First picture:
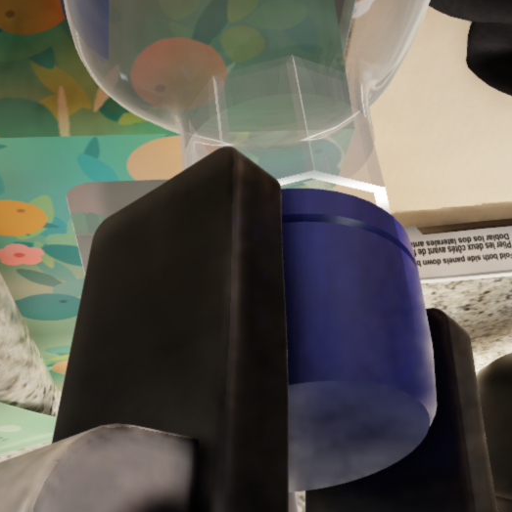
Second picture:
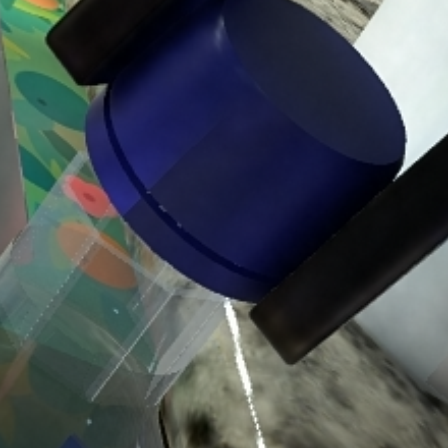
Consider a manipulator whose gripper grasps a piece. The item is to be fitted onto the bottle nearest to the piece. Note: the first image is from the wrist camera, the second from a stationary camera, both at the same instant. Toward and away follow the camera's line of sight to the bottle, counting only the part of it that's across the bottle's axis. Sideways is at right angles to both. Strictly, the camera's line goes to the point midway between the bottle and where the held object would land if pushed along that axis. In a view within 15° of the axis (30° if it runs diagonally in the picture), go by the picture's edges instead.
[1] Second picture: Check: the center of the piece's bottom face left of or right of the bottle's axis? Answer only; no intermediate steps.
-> Right

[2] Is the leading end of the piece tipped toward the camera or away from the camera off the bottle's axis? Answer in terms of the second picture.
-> Away

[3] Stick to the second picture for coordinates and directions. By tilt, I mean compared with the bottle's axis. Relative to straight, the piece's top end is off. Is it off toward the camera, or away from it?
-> toward

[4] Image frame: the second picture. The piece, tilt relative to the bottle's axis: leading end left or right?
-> Left

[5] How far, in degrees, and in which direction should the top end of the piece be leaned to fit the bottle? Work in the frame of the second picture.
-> 7.3° to the left

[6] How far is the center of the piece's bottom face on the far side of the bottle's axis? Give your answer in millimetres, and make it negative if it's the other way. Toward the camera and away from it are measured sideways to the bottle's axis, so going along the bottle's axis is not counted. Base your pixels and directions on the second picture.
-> 1.8

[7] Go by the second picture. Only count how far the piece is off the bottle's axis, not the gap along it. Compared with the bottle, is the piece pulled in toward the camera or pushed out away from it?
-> Pushed out

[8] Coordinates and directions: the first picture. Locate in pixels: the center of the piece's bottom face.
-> (281, 273)

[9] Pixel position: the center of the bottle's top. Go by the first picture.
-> (292, 230)

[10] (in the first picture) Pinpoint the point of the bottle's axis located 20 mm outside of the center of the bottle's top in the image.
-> (318, 388)

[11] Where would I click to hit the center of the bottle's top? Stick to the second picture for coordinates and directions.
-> (155, 224)

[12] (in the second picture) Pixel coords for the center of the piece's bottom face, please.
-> (193, 192)

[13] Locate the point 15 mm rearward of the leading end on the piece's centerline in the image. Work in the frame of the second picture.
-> (276, 110)

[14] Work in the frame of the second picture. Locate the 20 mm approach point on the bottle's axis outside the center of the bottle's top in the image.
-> (252, 91)

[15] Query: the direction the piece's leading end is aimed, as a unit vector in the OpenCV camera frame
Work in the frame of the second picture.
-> [-0.56, 0.65, 0.51]

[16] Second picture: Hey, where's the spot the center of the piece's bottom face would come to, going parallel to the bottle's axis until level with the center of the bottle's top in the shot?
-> (169, 226)

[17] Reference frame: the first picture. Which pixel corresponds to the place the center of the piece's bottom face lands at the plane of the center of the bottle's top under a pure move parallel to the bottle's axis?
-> (275, 234)
